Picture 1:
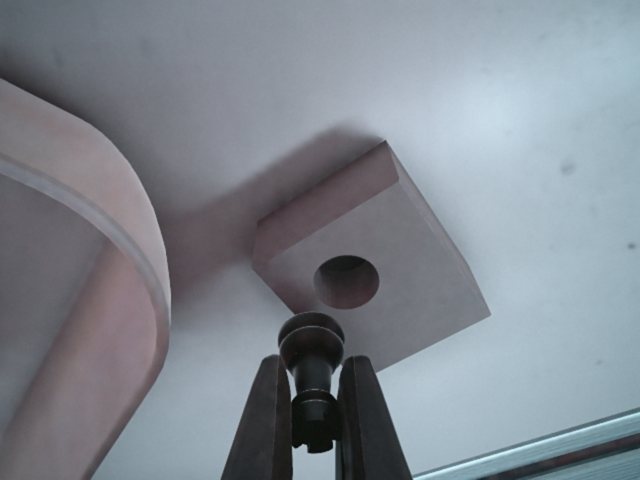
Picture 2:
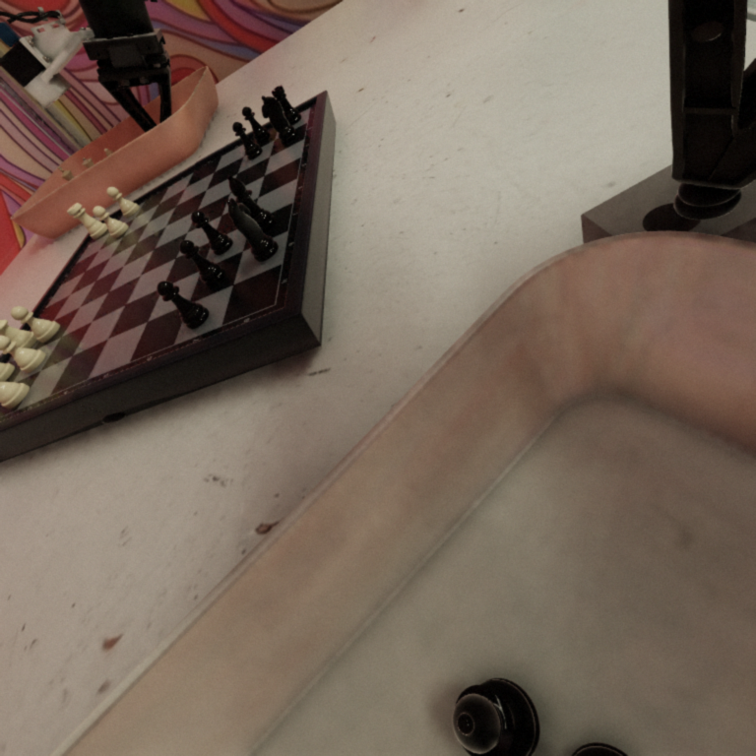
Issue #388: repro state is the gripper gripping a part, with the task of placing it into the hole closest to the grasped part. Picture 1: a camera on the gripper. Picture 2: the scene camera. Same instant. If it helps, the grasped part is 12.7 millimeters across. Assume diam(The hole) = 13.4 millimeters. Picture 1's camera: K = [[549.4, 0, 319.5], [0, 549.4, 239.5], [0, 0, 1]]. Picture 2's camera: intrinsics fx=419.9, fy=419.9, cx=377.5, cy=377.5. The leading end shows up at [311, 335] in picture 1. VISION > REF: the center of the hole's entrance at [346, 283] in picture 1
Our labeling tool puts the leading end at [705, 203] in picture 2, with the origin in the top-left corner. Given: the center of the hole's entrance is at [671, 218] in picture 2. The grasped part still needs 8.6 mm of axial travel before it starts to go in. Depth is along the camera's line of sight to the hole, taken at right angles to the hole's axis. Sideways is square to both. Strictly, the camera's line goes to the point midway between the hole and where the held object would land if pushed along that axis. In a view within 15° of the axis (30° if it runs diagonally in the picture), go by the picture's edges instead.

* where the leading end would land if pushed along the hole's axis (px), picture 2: [701, 232]
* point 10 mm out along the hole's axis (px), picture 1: [349, 315]
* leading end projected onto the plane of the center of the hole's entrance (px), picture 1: [310, 307]
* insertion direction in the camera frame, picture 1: [-0.03, -0.52, 0.85]
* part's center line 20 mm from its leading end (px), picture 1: [314, 422]
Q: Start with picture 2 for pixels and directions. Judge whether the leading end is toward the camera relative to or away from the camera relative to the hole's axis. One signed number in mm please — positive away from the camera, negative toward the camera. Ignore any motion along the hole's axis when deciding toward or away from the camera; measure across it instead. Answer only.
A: -6
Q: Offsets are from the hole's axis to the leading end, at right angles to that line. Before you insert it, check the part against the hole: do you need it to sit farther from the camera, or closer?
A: Farther
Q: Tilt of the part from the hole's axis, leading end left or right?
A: left
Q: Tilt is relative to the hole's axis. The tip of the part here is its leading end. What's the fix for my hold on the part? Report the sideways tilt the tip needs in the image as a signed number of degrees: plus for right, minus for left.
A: 2°
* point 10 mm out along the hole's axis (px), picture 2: [674, 186]
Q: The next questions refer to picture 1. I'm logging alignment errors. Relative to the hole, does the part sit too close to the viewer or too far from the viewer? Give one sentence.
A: It sits too far from the viewer.
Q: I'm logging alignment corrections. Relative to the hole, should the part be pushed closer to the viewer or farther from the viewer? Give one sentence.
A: It should be pushed closer to the viewer.
